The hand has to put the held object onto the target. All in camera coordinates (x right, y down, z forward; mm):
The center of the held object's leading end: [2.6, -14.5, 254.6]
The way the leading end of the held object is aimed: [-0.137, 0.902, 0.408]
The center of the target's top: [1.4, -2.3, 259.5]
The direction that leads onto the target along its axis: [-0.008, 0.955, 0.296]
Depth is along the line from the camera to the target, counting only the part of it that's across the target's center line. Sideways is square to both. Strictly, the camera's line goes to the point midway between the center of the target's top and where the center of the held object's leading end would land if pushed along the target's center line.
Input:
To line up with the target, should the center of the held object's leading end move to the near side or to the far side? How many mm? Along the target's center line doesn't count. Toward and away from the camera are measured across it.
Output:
far side, 1.1 mm
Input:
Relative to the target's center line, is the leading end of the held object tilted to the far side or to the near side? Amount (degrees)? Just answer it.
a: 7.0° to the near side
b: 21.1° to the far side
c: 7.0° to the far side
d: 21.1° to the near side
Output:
c
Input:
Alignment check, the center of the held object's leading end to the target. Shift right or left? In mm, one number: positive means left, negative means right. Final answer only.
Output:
1.1
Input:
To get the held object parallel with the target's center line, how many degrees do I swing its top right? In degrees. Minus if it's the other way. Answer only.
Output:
-7.5
